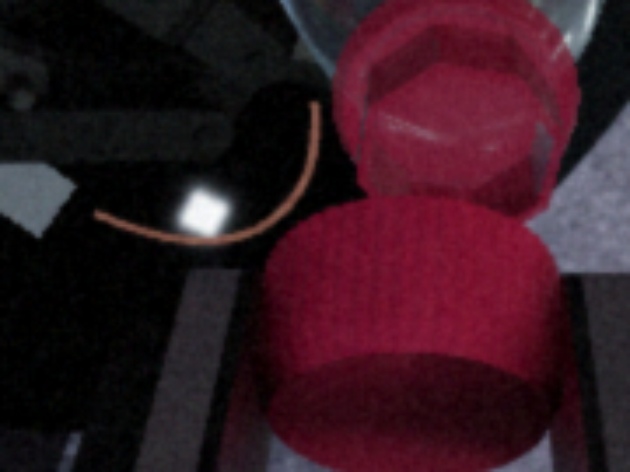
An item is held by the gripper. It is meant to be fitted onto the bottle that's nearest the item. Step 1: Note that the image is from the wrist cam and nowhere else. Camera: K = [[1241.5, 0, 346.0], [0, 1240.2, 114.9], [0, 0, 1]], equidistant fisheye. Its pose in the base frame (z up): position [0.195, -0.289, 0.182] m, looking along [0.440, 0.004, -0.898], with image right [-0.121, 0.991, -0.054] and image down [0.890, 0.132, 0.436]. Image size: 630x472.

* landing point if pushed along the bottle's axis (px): (413, 184)

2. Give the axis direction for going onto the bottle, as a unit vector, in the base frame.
[0.00, 0.00, -1.00]
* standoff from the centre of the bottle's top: 21 mm
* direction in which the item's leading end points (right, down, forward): [0.05, -0.75, 0.66]

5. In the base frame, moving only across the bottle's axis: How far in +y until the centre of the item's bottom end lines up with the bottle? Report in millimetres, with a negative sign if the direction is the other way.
5

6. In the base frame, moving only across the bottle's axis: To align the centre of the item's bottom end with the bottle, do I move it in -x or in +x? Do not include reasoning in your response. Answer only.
-x
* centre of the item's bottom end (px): (411, 285)
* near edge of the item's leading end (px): (406, 194)

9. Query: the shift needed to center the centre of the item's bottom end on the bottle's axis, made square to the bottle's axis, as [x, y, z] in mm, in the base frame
[-4.0, 4.9, 0.0]

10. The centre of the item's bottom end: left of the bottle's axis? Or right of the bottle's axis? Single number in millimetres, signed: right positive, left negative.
-5

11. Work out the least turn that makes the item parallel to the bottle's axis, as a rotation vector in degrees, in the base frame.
[3, -22, 0]

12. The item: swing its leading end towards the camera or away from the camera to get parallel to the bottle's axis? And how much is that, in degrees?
away, 22 degrees

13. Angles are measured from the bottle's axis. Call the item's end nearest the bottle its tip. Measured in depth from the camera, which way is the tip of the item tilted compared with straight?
Toward the camera

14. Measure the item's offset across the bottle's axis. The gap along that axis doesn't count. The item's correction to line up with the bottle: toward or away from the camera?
Toward
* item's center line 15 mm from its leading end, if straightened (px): (410, 374)

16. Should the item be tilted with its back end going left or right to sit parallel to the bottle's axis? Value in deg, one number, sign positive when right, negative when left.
1
